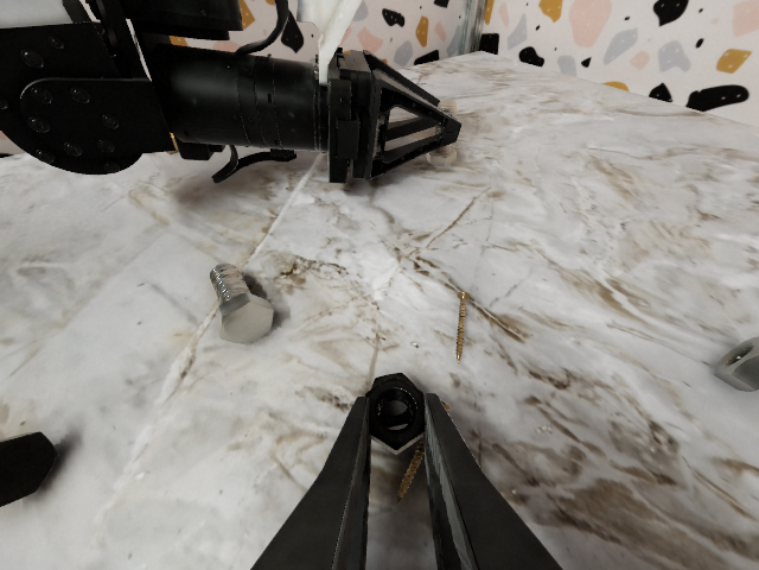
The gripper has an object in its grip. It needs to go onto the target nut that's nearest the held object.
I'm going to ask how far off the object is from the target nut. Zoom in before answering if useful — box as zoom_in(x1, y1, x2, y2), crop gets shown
zoom_in(300, 360, 490, 550)
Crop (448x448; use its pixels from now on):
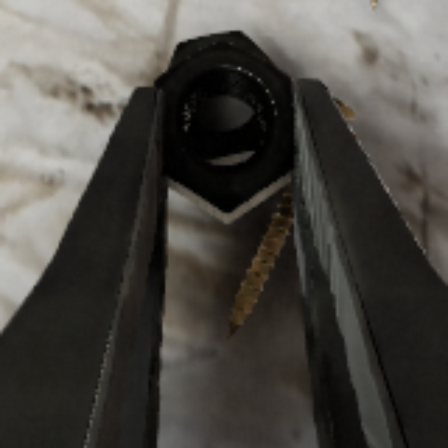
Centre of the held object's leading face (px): (224,137)
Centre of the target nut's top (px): (221,91)
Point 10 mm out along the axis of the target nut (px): (220,71)
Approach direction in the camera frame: [0.04, 0.63, 0.77]
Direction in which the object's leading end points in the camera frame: [0.05, 0.61, 0.79]
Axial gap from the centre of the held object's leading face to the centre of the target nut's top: 5 mm
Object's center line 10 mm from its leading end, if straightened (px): (224,119)
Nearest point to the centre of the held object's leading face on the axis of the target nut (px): (221,81)
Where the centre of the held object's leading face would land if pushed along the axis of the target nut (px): (224,146)
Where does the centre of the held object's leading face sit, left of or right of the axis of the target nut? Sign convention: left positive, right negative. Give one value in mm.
-1
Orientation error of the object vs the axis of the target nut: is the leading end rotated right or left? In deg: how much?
0°
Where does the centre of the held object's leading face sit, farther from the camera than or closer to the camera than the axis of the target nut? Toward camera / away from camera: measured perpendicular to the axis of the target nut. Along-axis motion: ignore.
Closer
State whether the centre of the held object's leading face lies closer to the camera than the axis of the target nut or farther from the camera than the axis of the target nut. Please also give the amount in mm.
9 mm closer
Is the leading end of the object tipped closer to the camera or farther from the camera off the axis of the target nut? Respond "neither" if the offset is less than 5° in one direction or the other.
neither
